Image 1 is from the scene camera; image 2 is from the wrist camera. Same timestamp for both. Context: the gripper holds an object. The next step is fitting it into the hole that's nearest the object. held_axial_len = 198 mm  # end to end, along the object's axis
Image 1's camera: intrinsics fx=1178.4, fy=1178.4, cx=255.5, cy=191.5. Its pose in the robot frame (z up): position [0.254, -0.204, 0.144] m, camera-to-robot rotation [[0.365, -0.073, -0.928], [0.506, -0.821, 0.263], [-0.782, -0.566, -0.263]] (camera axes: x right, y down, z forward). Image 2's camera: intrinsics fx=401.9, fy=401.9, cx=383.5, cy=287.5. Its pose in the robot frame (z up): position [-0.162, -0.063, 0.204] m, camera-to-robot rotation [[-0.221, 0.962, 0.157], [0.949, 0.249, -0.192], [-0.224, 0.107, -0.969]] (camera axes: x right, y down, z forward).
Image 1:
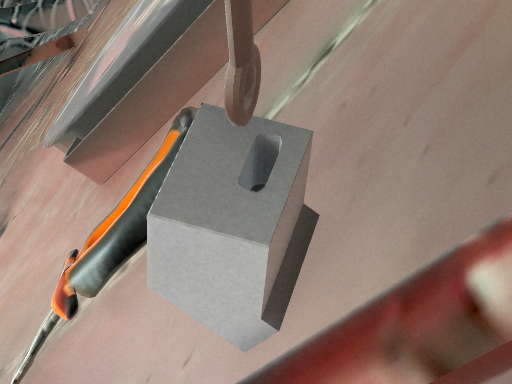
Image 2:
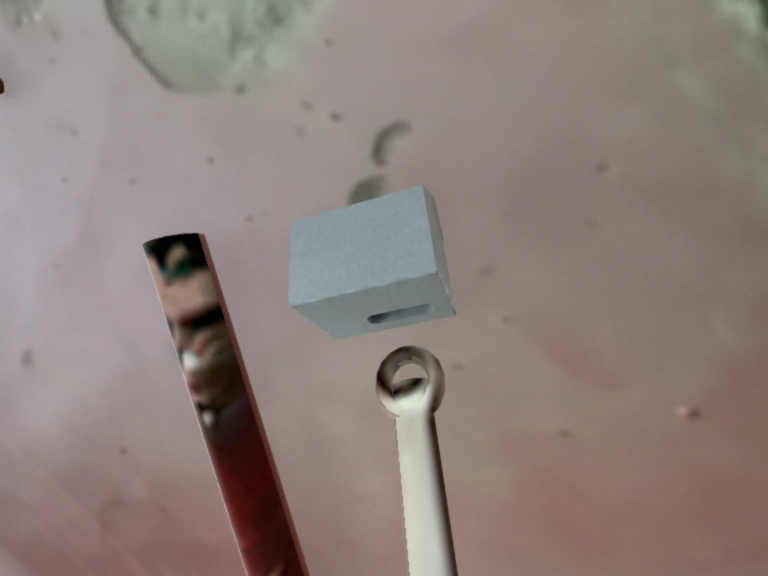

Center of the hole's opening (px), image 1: (260, 161)
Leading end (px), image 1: (245, 119)
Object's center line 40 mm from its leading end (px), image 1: (239, 23)
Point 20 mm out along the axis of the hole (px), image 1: (264, 120)
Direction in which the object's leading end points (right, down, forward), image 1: [0.04, 0.72, 0.70]
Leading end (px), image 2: (404, 345)
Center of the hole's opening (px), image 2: (400, 314)
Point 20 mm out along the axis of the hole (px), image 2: (405, 360)
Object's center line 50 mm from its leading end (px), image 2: (420, 488)
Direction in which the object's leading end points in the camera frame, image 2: [-0.07, -0.82, 0.57]
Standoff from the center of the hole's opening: 16 mm
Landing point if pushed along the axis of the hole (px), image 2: (399, 307)
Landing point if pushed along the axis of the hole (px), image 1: (242, 152)
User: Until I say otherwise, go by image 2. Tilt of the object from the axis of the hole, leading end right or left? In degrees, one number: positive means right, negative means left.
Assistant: 0
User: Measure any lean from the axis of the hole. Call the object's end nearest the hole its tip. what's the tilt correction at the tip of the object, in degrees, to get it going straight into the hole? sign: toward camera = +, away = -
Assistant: +7°
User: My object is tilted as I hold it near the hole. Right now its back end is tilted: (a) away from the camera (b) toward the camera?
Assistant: b
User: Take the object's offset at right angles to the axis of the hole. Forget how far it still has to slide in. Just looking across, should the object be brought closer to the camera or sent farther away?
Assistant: farther away
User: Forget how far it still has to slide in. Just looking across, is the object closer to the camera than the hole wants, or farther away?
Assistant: closer
